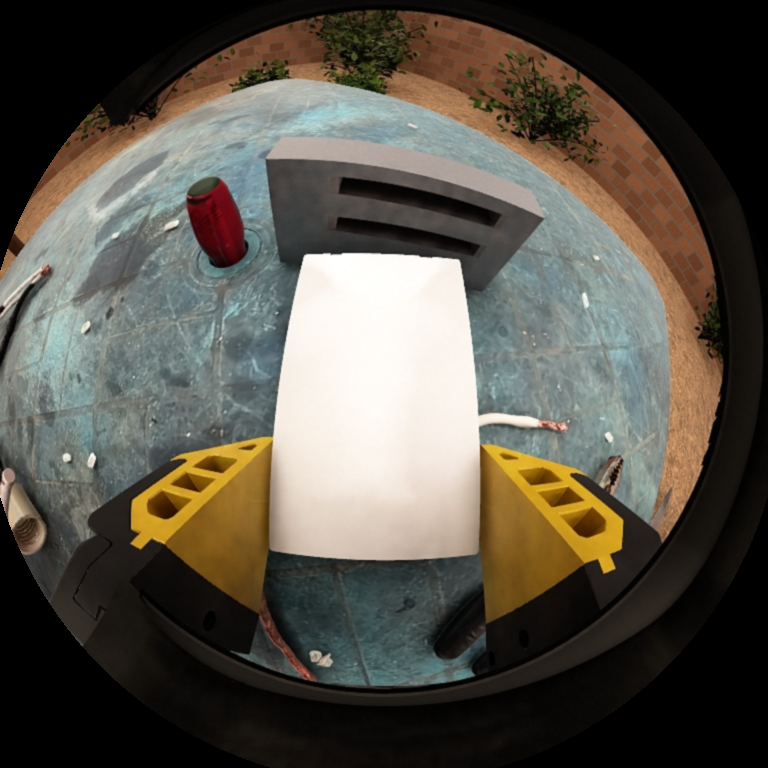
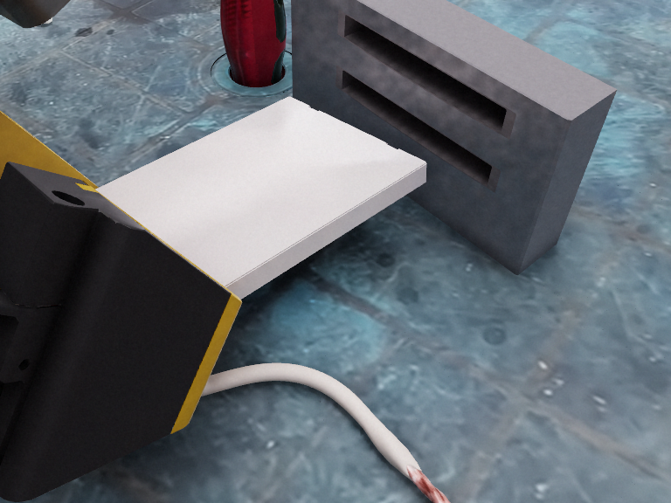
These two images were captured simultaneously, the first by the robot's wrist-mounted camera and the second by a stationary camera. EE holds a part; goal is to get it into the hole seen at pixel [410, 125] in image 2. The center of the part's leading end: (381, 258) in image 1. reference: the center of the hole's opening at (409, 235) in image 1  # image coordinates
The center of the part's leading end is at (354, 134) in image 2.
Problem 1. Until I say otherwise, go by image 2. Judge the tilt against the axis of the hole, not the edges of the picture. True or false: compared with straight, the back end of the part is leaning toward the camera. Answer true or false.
true

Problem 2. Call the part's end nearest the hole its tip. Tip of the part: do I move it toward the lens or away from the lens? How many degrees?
Toward the lens, 1.9°
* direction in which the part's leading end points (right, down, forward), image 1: [0.02, -0.95, 0.31]
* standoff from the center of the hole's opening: 16 mm
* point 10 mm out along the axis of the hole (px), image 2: (391, 137)
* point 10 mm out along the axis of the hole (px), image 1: (409, 249)
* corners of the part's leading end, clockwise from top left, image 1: (304, 254), (459, 257), (455, 268), (307, 265)

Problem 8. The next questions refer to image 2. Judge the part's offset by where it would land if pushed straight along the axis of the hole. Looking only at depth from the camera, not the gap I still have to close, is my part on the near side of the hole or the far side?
It's on the far side.
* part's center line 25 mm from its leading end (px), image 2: (302, 163)

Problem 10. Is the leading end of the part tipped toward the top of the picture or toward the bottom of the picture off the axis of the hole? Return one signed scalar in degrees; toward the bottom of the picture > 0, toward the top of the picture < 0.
0.2
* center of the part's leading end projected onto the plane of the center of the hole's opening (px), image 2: (385, 117)
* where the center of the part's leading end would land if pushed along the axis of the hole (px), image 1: (383, 235)
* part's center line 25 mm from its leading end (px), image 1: (380, 301)

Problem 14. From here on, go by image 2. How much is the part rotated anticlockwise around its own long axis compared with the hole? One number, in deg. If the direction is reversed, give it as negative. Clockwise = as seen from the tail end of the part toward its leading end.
9.7
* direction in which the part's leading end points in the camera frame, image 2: [0.73, -0.47, 0.50]

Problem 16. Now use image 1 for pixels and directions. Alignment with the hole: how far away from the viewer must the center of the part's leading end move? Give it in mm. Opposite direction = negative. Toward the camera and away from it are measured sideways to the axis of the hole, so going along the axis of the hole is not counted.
-1

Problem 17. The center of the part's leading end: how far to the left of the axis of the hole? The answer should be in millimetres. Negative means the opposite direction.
13

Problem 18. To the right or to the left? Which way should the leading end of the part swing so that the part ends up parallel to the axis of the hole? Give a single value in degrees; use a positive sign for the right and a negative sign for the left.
1.3

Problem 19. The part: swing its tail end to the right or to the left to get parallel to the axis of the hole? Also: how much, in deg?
left, 1.3 deg

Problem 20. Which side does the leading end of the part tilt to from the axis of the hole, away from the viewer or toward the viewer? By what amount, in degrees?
away, 1.3 deg
